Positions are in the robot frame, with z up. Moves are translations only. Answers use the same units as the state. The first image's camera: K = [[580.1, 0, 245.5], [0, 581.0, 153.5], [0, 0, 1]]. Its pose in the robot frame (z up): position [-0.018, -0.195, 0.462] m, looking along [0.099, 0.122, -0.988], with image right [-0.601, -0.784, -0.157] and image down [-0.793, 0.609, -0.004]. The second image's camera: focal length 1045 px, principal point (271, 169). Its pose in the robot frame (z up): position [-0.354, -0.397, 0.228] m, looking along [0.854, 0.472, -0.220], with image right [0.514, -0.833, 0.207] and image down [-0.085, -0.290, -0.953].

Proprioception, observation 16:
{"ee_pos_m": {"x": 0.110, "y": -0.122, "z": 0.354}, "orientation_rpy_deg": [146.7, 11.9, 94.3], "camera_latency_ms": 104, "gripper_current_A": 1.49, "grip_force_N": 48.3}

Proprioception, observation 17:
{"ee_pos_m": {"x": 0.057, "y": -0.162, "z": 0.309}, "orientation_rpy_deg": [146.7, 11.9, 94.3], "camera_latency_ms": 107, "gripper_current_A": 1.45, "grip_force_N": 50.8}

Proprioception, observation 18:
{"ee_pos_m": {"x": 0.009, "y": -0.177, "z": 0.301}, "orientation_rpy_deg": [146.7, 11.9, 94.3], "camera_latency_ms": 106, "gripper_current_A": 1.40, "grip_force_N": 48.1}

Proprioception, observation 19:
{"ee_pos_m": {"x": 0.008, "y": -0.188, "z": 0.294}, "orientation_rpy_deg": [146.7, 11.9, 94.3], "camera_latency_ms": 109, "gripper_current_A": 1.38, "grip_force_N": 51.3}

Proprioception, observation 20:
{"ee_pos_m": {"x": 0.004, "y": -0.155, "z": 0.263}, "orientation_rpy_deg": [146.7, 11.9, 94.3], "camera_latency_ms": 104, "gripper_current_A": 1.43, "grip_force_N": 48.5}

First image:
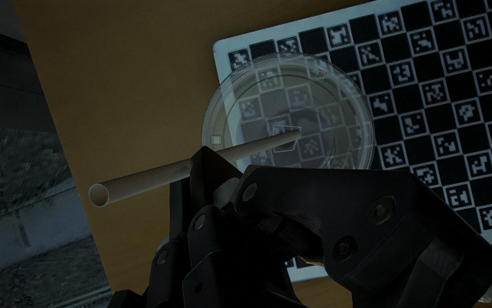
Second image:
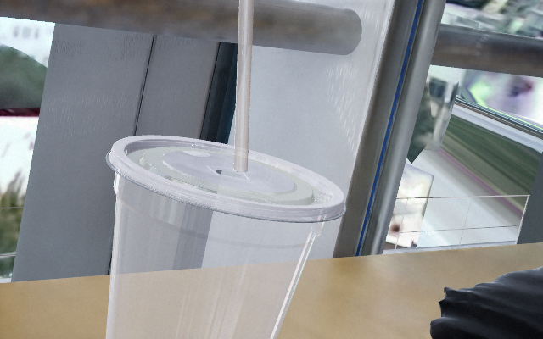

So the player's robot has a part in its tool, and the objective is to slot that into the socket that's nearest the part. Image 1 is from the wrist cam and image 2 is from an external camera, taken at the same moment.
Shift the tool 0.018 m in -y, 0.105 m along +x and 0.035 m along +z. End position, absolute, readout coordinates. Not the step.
{"x": 0.109, "y": -0.173, "z": 0.298}
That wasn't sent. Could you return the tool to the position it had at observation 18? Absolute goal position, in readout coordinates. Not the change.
{"x": 0.009, "y": -0.177, "z": 0.301}
